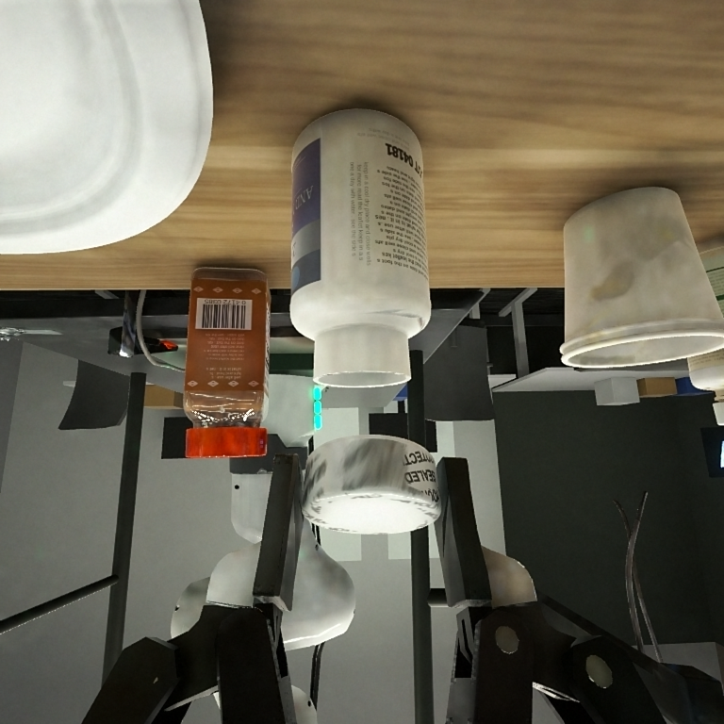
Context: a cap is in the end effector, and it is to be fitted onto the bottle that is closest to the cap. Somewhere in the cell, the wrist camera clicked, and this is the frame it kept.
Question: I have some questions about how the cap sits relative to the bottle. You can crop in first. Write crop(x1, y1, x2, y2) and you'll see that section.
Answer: crop(260, 310, 470, 520)
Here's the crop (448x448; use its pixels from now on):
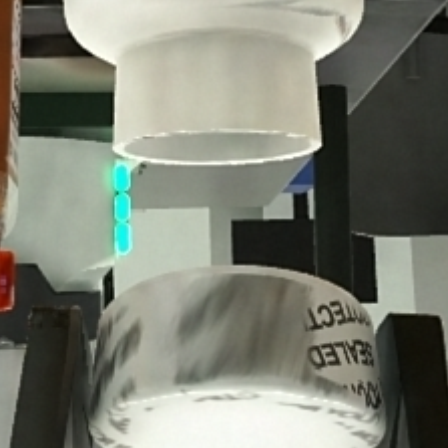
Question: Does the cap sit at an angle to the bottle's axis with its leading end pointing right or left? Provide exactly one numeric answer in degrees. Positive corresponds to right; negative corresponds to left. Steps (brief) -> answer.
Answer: Leading end at (234, 323)
10 mm back along its center line: (235, 392)
If it were straight, that would be at (236, 395)
The difference has a component of 1.7 px left
At about 7.17 px/mm, that's 1.7 / 7.17 = 0.2 mm
Its rear end leans asin(0.2 / 10) = 1° that way, so its leading end points right
Answer: 1
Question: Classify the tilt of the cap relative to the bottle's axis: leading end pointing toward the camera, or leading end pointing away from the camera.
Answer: Away
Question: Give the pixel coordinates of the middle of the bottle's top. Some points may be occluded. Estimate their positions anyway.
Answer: (217, 149)
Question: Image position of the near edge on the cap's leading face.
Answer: (235, 259)
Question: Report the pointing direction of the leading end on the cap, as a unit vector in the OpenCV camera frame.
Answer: [0.01, -0.79, 0.61]
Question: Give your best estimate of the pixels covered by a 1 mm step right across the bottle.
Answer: 6.6
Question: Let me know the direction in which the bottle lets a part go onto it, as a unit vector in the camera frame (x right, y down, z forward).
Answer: [-0.02, -0.98, 0.20]
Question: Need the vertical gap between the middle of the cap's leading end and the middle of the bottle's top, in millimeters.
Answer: 25.5 mm
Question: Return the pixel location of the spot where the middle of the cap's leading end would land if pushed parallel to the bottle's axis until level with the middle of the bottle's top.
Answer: (230, 148)
